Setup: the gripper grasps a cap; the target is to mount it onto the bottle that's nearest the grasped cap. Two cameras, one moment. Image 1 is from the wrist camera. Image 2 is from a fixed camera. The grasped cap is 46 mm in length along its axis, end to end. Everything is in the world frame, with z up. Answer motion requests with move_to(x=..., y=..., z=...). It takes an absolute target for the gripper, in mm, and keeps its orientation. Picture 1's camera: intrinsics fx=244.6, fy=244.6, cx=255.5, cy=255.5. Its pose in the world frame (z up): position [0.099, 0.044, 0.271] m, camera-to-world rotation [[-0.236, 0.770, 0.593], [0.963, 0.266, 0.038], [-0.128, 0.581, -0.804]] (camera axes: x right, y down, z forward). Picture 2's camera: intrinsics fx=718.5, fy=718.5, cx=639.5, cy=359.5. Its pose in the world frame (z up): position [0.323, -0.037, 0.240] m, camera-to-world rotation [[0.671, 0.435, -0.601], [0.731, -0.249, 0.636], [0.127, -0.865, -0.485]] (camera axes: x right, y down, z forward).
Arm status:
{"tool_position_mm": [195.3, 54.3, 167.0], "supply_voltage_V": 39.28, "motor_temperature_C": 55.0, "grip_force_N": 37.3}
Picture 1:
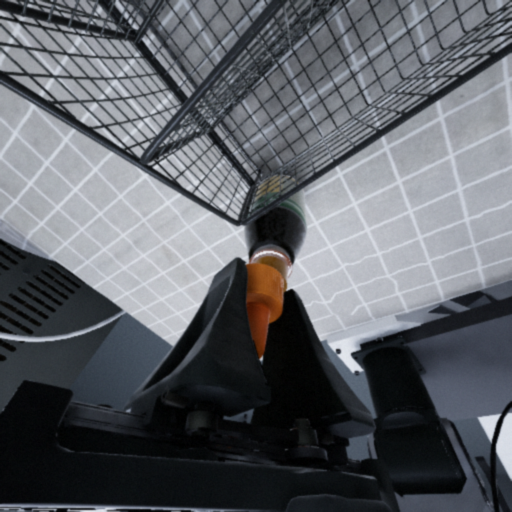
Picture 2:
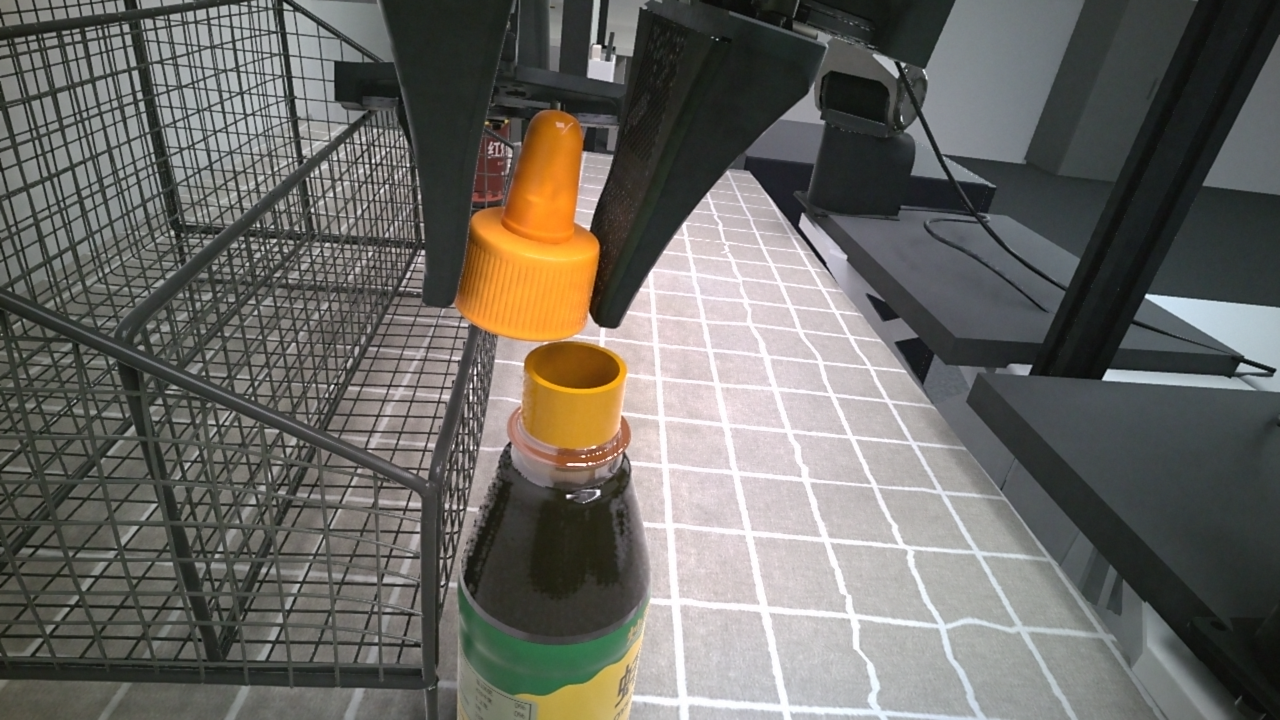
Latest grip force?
37.3 N

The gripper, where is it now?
[195.3, 54.3, 167.0]

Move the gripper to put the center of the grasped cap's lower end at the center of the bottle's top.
move_to(x=206.7, y=63.1, z=154.5)
